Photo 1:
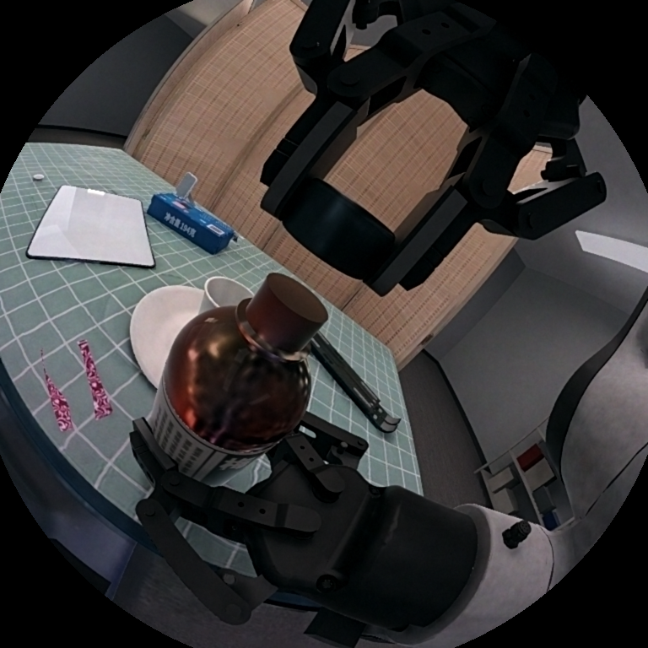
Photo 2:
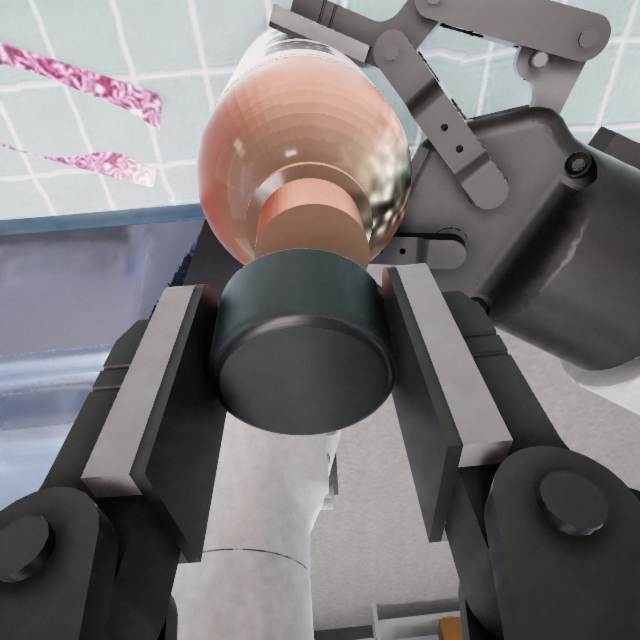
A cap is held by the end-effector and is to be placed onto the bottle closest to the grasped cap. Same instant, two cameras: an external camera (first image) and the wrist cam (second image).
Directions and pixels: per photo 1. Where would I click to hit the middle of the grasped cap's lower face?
[324, 248]
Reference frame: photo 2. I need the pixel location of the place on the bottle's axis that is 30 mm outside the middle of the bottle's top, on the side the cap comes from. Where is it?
[322, 353]
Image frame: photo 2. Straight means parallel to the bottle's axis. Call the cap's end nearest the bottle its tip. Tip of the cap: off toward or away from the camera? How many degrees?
Toward, 3°
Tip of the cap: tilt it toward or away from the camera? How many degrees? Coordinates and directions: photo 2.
Away, 3°
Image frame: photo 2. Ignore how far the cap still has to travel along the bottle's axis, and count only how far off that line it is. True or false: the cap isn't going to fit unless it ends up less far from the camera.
True
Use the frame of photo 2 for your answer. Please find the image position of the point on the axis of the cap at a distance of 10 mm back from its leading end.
[303, 357]
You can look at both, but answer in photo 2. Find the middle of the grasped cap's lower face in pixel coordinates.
[302, 317]
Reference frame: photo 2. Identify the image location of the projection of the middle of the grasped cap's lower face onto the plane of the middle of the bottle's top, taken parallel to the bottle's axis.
[300, 266]
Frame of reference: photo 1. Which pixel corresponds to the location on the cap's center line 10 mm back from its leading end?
[344, 222]
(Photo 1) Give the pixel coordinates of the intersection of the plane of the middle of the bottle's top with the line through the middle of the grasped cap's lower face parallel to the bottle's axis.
[290, 292]
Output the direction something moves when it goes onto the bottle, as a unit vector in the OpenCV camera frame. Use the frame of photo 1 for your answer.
[-0.61, 0.70, 0.38]
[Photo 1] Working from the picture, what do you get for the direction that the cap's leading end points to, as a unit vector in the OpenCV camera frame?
[-0.58, 0.69, 0.43]
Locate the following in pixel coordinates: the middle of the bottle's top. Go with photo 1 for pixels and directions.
[298, 296]
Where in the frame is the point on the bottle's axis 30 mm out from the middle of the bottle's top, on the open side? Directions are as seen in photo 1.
[356, 223]
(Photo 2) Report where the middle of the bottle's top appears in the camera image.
[312, 258]
